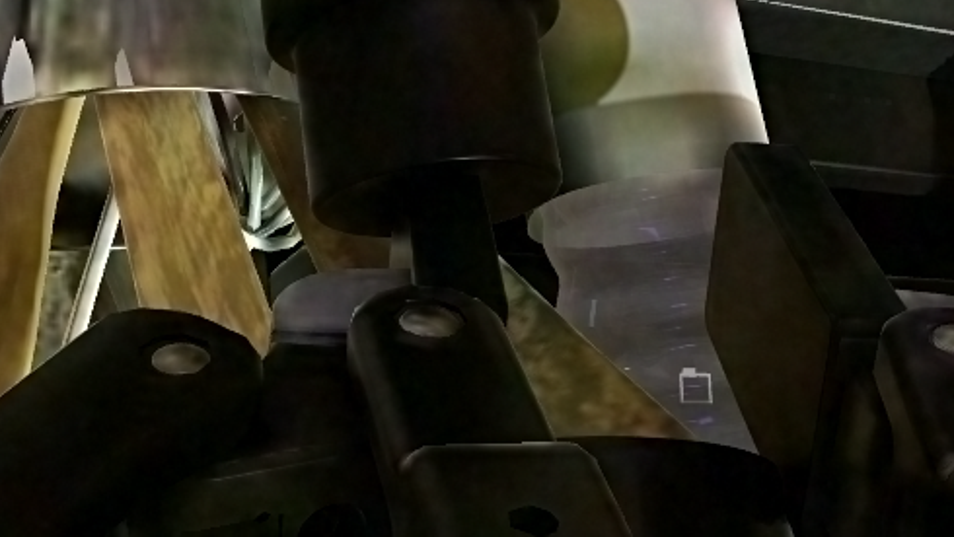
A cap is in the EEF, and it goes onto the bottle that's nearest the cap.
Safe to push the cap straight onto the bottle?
No. Swing the cap's tail end 7.8° right and 3.7° away from the camera, pivoting on its leading end. Shift the cap 12 mm left and 2 mm toward the camera. Then guide it straight on.

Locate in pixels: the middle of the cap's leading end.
[614, 469]

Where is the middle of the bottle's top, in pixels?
[437, 202]

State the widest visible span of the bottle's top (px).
251 px

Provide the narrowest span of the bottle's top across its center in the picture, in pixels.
73 px

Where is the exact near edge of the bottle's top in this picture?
[426, 163]

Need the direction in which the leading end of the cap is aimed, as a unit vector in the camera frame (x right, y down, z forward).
[0.04, -0.89, 0.46]

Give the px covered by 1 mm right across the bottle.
10.3

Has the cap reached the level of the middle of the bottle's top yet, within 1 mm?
no

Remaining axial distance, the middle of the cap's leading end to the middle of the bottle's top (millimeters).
27 mm

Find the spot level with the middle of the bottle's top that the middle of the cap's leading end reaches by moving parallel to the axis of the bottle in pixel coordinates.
[564, 191]

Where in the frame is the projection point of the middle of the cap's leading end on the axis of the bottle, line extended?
[477, 482]
